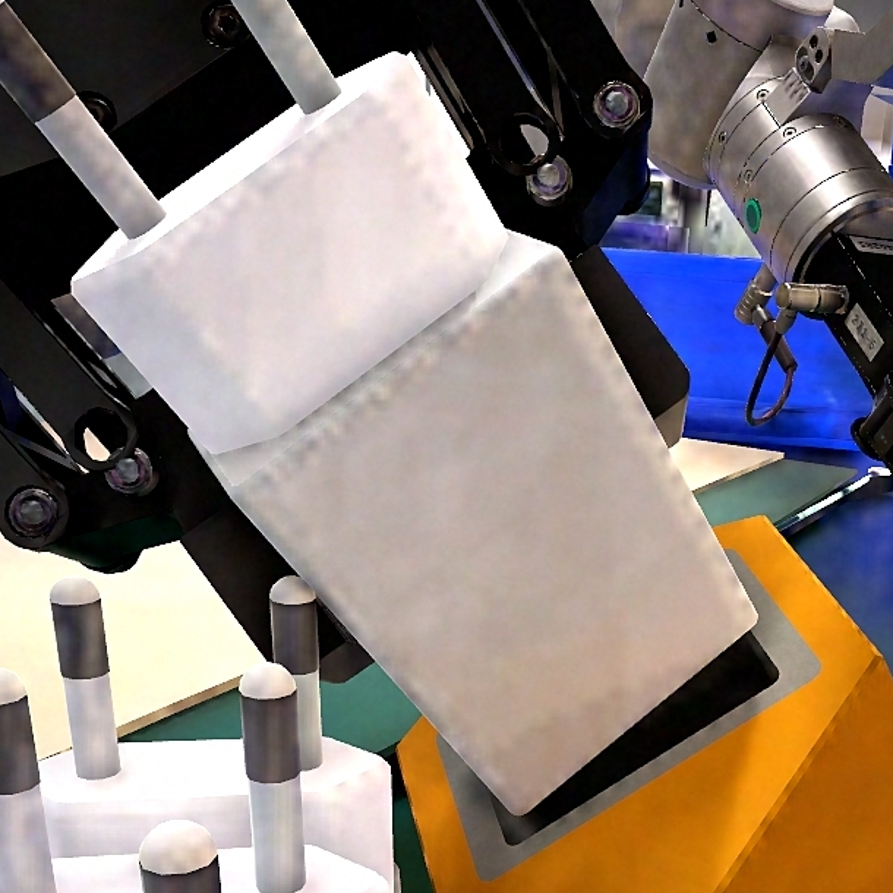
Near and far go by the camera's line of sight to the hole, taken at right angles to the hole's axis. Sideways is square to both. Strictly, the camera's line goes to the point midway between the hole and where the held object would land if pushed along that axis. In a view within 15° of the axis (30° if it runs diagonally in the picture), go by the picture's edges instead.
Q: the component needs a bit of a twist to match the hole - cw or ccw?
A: cw
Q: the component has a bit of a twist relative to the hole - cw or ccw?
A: ccw
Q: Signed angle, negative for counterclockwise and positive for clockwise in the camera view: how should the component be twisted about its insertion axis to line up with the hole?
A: 12°
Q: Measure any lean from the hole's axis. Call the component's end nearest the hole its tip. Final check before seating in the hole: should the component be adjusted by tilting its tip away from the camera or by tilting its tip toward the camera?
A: It should be adjusted by tilting its tip 2° away from the camera.
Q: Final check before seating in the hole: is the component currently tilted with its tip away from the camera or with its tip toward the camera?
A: It is tilted with its tip 2° toward the camera.
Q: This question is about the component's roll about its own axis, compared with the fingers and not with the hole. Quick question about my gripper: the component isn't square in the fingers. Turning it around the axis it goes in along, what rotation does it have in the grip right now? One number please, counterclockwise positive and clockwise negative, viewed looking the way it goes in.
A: 6°
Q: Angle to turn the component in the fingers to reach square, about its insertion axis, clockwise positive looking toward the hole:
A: +6°
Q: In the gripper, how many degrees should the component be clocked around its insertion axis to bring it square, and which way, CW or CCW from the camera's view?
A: 6° CW
